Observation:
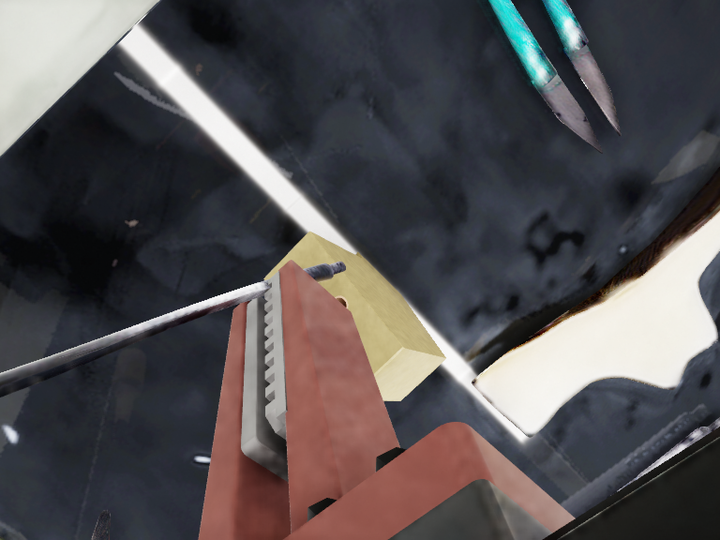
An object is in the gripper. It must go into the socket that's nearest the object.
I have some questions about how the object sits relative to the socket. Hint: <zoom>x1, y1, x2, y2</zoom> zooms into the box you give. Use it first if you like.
<zoom>250, 170, 410, 330</zoom>
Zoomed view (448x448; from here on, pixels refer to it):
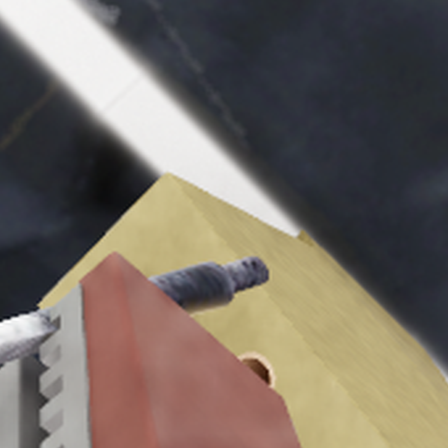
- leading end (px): (258, 269)
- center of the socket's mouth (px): (247, 385)
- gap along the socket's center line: 5 mm

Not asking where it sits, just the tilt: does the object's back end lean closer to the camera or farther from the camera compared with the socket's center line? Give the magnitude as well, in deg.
11 degrees closer
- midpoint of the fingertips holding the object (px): (123, 403)
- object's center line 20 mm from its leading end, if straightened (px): (147, 218)

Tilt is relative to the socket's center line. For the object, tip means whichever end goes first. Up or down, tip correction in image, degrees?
Down 18°

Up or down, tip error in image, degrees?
Up 18°
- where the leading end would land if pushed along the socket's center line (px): (284, 281)
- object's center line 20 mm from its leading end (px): (163, 301)
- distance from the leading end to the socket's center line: 11 mm
